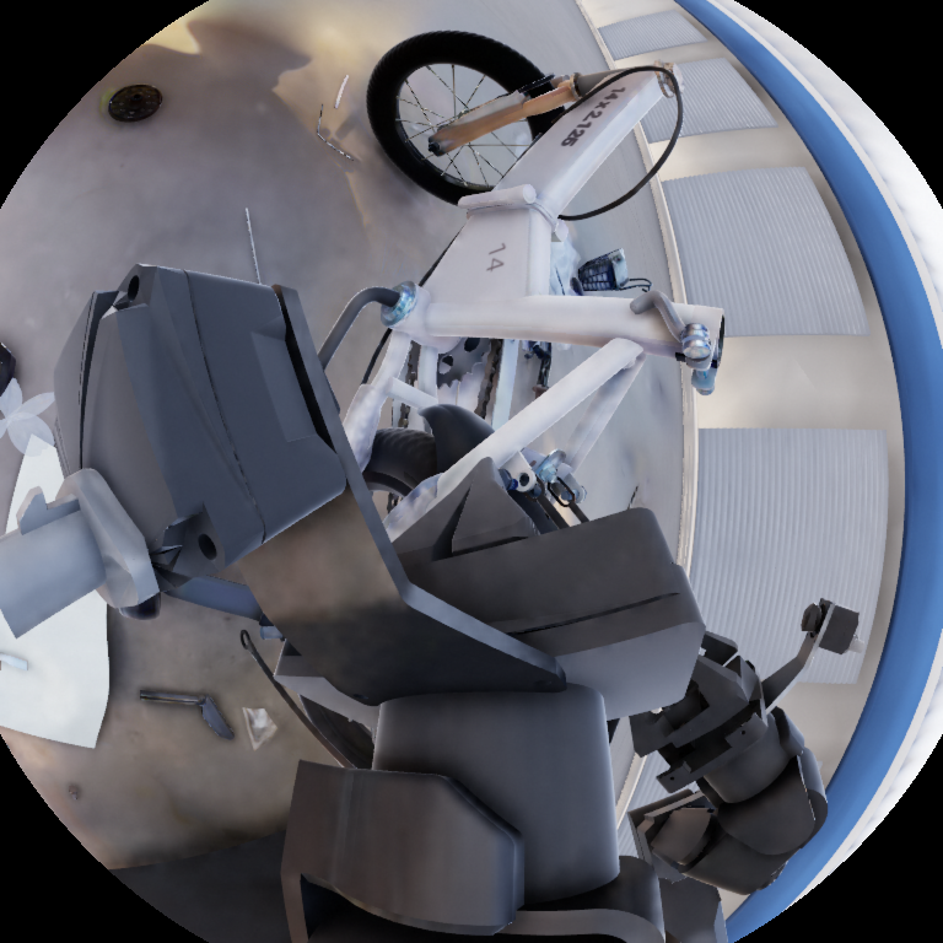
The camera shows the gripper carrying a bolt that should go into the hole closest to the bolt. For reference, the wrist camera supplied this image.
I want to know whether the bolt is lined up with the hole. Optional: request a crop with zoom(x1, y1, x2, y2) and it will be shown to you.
zoom(470, 430, 600, 560)
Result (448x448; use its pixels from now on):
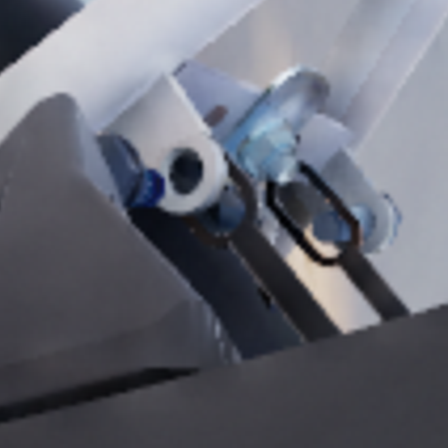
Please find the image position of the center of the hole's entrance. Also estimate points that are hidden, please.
(181, 171)
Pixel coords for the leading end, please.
(147, 187)
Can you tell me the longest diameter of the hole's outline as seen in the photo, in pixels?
49 px
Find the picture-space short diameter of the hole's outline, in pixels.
42 px
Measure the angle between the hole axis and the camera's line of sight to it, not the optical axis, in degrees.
30 deg
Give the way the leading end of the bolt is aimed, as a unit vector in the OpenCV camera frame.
[0.45, 0.12, 0.89]
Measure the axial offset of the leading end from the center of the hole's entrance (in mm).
2.9 mm
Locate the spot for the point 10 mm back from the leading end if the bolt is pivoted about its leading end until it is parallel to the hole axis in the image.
(110, 178)
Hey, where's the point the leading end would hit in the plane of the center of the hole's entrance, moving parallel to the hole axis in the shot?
(157, 190)
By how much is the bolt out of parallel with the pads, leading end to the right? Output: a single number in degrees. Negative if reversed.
8
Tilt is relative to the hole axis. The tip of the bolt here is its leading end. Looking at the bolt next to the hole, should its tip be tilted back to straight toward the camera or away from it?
Its tip should be tilted back toward the camera.
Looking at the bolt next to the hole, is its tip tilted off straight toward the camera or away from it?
Its tip is tilted off away from the camera.
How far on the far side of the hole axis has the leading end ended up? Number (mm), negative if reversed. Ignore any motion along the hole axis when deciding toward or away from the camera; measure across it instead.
3.1
